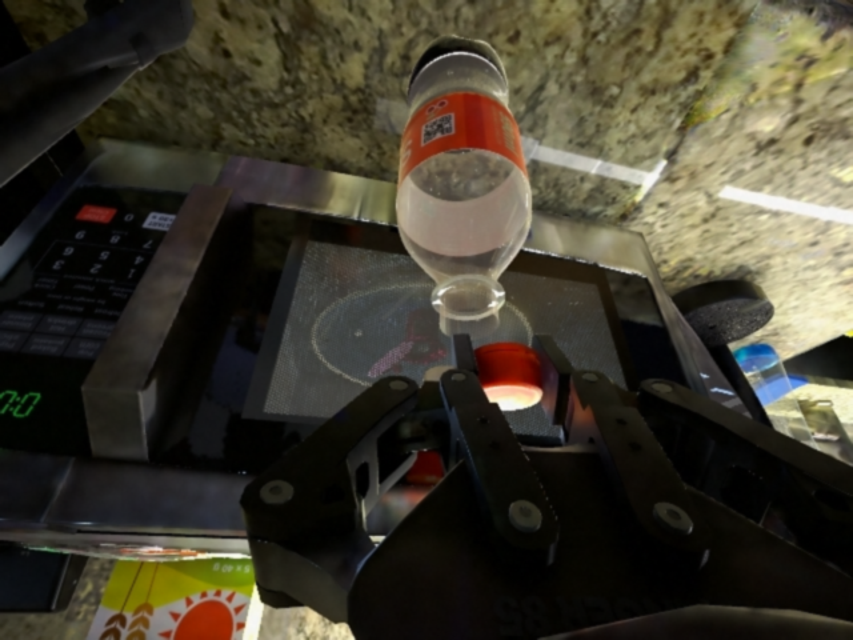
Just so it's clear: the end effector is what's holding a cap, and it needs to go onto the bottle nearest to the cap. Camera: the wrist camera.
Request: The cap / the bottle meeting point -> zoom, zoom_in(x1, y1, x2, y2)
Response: zoom_in(400, 240, 600, 440)
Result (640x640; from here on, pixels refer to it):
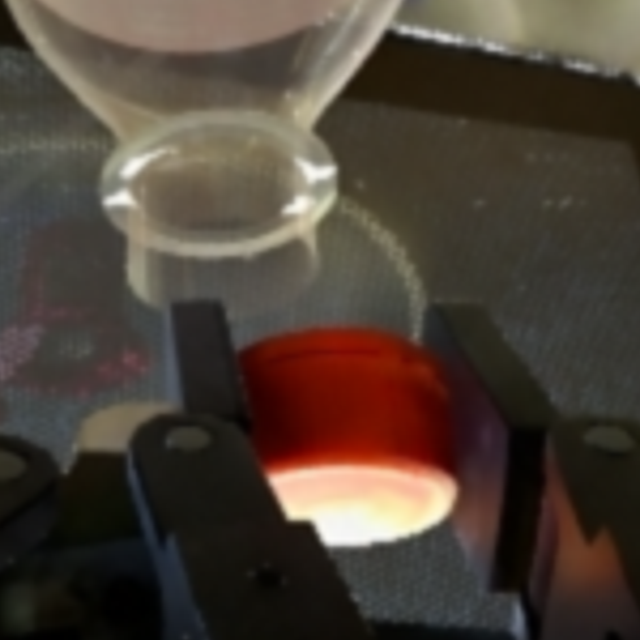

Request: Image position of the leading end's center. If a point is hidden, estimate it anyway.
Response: [327, 384]

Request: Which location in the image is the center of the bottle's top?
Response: [217, 194]

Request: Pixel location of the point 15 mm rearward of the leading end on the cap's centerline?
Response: [336, 493]

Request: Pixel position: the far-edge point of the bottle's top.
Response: [226, 259]

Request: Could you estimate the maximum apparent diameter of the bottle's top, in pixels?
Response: 238 px

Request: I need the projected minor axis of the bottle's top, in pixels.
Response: 139 px

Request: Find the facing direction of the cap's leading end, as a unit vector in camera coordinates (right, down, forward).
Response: [0.03, -0.84, 0.54]

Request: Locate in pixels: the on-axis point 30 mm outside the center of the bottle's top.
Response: [228, 386]

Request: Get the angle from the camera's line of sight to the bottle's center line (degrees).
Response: 53.8 degrees

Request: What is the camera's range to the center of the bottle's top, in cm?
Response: 17.3 cm

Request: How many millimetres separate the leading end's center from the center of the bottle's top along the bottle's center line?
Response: 28 mm

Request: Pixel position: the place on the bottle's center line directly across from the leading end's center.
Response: [227, 372]

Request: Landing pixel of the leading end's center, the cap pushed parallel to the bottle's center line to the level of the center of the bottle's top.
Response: [308, 207]

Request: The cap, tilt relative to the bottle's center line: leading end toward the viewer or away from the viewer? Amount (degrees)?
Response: toward, 0.3 degrees

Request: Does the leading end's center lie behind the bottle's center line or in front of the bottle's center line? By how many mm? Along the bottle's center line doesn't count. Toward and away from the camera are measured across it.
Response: behind, 5 mm
